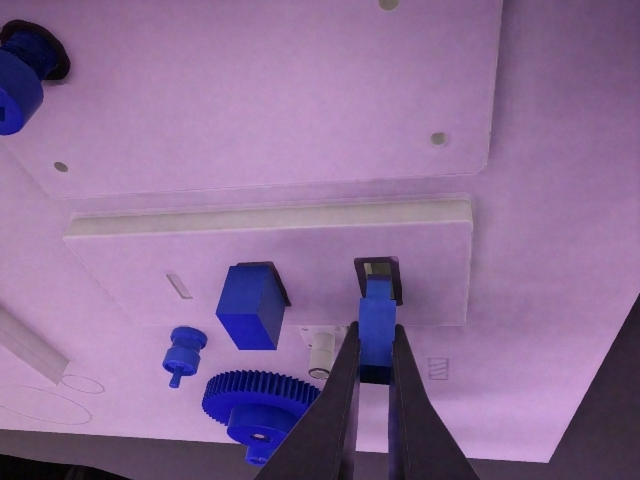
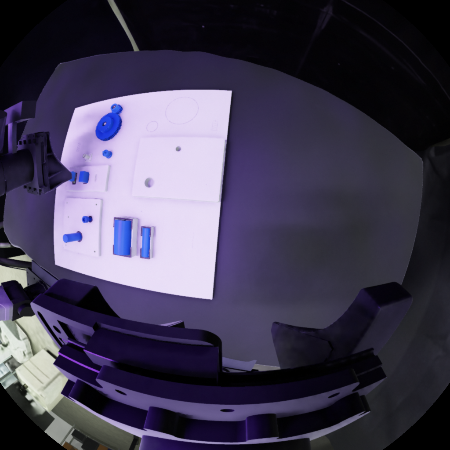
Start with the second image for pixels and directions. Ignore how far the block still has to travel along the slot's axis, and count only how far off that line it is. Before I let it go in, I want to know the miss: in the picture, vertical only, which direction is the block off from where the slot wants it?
Up
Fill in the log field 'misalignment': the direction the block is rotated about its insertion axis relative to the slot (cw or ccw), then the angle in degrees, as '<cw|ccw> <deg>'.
cw 7
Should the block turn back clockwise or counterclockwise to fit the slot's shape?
counterclockwise
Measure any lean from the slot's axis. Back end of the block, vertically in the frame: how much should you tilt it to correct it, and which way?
4°, up
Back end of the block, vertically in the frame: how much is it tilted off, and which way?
4°, down
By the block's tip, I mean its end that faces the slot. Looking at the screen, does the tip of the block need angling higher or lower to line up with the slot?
Lower
